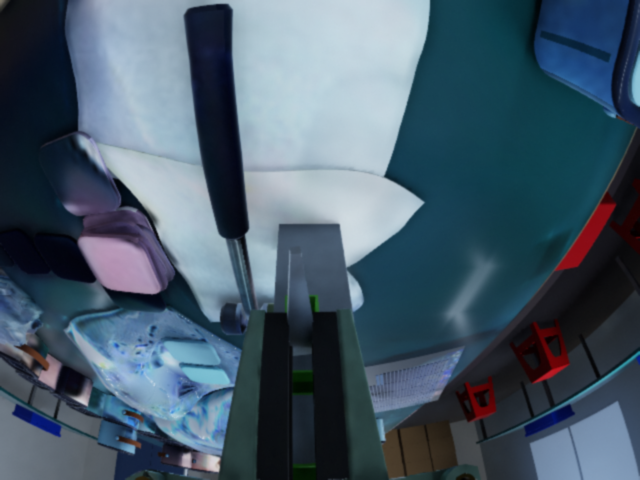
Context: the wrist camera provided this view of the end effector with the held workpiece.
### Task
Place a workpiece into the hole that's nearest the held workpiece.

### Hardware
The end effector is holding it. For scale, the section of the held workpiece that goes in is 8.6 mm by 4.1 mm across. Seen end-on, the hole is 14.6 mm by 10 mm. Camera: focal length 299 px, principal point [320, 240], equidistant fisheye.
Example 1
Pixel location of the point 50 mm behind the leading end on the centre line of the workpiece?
[297, 280]
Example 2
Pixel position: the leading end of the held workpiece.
[302, 350]
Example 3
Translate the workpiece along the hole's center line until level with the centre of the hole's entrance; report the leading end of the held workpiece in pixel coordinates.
[303, 372]
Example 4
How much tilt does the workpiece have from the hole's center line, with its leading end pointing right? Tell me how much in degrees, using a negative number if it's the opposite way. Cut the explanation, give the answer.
1
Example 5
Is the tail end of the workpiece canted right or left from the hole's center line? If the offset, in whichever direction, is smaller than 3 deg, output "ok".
ok
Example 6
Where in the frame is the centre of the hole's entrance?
[303, 382]
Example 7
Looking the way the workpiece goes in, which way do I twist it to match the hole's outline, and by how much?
Clockwise, 5°
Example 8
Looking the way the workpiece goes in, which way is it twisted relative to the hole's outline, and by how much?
Counterclockwise, 5°
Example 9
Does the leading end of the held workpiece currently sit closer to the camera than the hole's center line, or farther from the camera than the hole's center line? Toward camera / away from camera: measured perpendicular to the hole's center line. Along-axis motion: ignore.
farther
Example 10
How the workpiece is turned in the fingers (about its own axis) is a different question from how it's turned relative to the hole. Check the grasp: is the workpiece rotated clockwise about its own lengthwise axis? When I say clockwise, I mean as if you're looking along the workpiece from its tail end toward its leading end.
no
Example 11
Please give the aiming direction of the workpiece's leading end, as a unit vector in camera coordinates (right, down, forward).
[-0.02, 0.66, 0.75]
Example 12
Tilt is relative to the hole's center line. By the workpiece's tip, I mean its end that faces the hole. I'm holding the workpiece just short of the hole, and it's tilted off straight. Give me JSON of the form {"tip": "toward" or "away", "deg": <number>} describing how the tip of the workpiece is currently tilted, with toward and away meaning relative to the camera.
{"tip": "away", "deg": 6}
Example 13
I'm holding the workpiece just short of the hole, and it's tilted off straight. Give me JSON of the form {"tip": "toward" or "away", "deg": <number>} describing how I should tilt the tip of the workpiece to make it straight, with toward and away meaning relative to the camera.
{"tip": "toward", "deg": 6}
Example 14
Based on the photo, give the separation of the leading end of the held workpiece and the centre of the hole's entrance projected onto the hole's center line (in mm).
24.5 mm
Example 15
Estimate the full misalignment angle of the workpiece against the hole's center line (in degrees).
6 deg
